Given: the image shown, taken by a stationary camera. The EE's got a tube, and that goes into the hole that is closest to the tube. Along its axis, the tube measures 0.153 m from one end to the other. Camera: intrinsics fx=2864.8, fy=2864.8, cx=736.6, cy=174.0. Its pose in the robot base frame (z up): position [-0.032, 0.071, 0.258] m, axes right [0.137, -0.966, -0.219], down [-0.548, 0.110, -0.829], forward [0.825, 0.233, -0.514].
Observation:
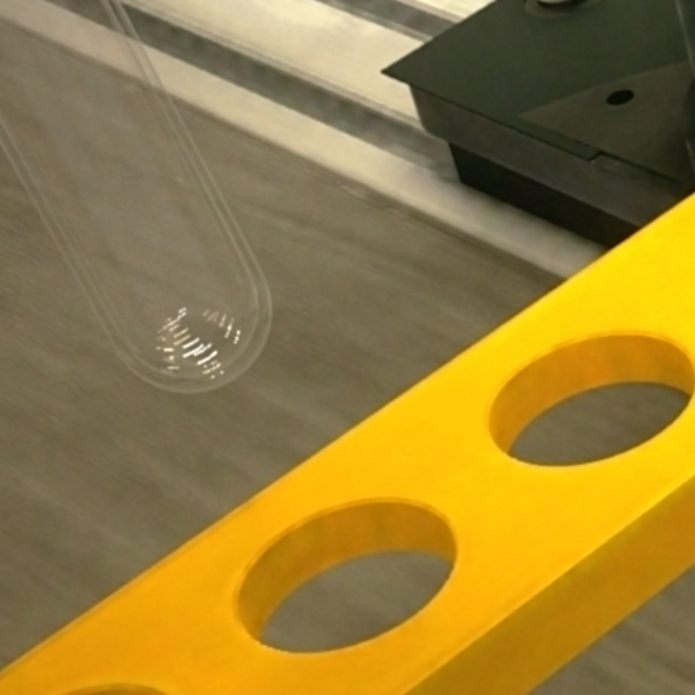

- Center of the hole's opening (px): (345, 572)
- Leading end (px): (225, 377)
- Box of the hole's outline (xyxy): [236, 499, 454, 650]
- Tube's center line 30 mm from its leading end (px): (75, 101)
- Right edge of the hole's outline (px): (452, 529)
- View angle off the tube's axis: 68 degrees
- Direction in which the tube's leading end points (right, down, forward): [0.37, 0.84, 0.39]
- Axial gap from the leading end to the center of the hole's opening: 24.4 mm
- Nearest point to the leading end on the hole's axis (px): (269, 371)
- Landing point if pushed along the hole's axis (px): (303, 577)
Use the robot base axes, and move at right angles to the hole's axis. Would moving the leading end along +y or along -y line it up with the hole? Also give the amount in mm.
-y, 4.3 mm
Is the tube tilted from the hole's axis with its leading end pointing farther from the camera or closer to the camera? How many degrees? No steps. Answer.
Closer, 10 degrees
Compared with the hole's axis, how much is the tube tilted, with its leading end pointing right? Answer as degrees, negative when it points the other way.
+7
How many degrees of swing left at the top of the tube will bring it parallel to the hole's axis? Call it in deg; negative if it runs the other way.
-7
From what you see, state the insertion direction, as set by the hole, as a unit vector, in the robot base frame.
[0.00, 0.00, -1.00]
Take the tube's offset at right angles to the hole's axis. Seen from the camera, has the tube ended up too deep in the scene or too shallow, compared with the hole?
Too deep
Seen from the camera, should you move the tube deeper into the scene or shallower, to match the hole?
Shallower
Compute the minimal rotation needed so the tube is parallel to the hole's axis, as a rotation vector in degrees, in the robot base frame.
[10, -5, 0]
